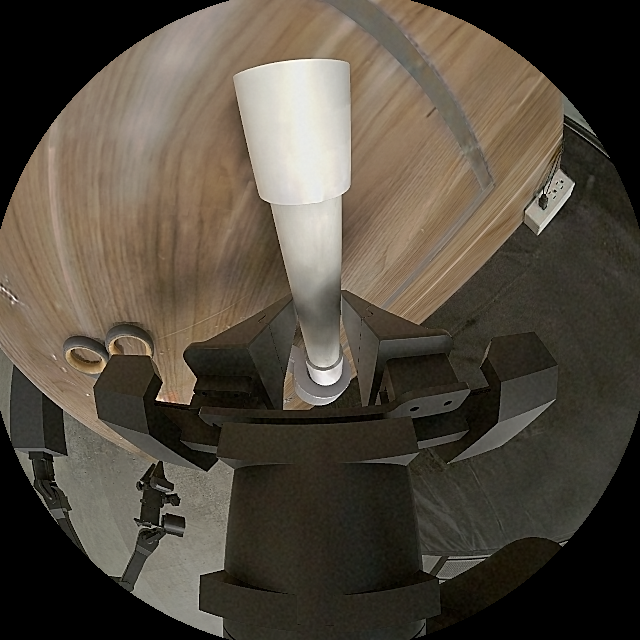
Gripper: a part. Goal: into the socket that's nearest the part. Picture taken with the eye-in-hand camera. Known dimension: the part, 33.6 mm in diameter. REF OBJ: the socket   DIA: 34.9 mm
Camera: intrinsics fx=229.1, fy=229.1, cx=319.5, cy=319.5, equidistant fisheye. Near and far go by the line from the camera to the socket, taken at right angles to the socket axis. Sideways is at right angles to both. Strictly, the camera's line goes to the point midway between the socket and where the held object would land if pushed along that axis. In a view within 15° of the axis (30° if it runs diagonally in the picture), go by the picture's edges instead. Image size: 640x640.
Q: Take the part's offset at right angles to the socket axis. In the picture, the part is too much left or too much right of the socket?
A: Too much right

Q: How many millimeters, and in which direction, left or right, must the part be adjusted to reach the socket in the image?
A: 3 mm, left

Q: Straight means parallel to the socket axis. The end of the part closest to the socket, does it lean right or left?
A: It leans right.

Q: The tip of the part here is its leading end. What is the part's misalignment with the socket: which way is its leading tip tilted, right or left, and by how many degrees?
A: Right, 11 degrees
